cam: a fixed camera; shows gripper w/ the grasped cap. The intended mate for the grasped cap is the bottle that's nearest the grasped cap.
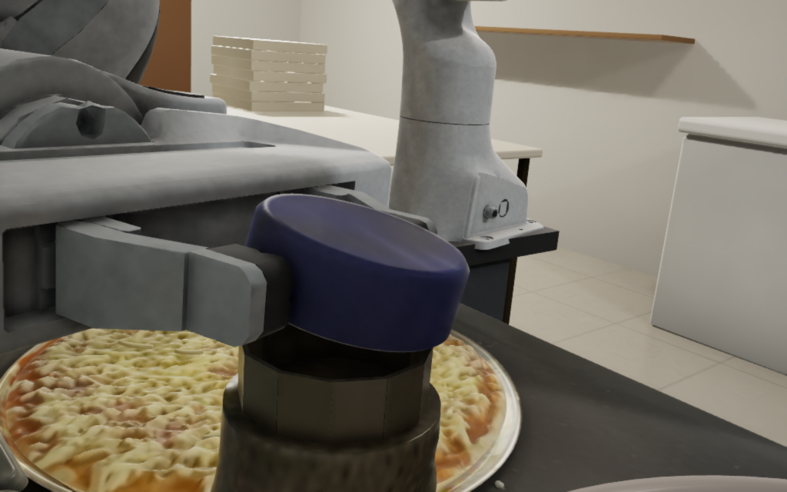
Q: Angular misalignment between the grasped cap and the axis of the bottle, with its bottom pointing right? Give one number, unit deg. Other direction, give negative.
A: -13

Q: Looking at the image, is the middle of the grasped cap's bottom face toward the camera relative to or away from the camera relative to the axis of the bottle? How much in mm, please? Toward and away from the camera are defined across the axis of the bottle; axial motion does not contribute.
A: away, 1.8 mm

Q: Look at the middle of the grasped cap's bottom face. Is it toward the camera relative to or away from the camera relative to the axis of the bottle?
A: away
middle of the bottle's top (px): (337, 338)
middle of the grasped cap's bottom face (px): (344, 300)
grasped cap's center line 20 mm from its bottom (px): (366, 230)
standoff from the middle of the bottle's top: 10.0 mm
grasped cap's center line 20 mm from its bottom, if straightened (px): (349, 226)
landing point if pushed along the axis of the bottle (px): (342, 336)
